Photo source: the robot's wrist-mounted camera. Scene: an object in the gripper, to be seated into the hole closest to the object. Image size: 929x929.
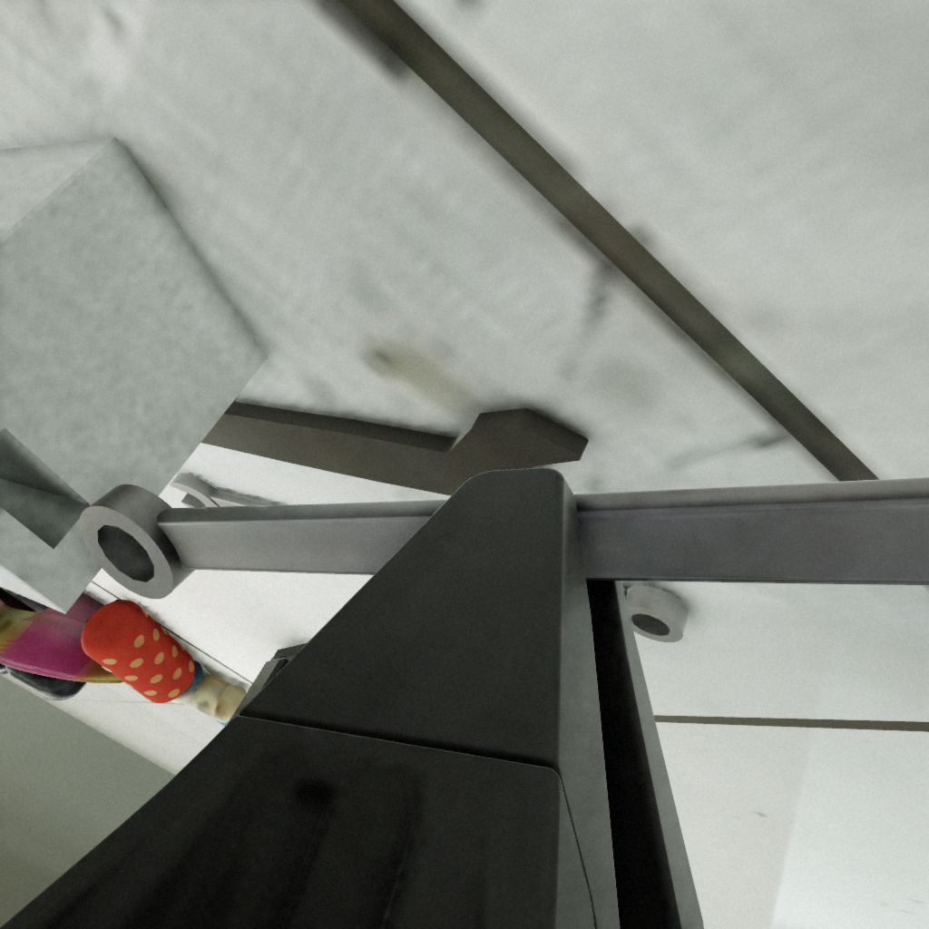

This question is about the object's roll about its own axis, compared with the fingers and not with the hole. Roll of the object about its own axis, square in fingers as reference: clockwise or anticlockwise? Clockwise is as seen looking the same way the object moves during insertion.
clockwise
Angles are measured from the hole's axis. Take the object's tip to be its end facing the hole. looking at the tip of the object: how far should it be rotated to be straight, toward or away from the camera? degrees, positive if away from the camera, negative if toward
-5°
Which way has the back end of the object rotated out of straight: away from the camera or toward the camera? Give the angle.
Toward the camera, 5°
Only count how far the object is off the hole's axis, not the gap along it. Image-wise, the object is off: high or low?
Low
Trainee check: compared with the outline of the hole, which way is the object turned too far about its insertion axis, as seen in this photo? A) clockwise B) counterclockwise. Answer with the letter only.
A
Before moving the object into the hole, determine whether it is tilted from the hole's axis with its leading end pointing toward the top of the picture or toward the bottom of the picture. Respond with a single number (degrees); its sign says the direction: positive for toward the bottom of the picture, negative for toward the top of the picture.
11
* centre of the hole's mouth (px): (30, 490)
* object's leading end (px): (104, 542)
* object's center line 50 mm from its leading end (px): (344, 539)
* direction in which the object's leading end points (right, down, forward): [-0.85, 0.06, 0.53]
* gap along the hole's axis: 2.3 cm
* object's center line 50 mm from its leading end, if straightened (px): (344, 621)
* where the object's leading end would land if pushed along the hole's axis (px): (25, 516)
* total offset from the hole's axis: 0.5 cm
